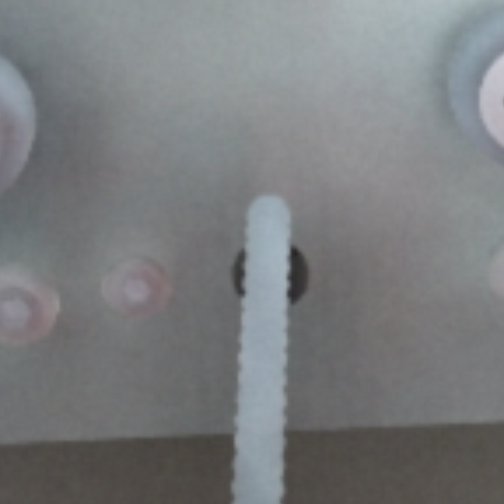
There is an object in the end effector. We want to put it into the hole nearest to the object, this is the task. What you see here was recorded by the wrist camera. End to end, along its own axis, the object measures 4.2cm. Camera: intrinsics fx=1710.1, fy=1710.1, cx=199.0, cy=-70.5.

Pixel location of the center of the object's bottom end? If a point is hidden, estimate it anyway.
(269, 208)

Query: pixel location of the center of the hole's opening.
(270, 274)

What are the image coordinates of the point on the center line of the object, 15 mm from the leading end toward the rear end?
(263, 351)

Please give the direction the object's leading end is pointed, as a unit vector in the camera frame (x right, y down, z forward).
[0.06, -0.51, 0.86]

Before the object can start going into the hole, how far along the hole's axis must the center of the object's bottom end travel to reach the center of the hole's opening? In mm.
5.0 mm

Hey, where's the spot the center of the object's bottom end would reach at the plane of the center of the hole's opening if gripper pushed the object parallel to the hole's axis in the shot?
(269, 184)

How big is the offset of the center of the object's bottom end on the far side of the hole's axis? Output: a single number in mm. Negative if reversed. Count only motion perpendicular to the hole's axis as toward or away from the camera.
-7.7

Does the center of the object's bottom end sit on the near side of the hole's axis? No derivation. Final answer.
Yes

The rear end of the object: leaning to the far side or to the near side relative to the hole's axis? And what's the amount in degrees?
18° to the far side

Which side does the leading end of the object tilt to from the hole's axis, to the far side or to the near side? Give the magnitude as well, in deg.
18° to the near side

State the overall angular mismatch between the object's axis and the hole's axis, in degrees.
18

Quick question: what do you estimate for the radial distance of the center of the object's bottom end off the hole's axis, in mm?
7.7
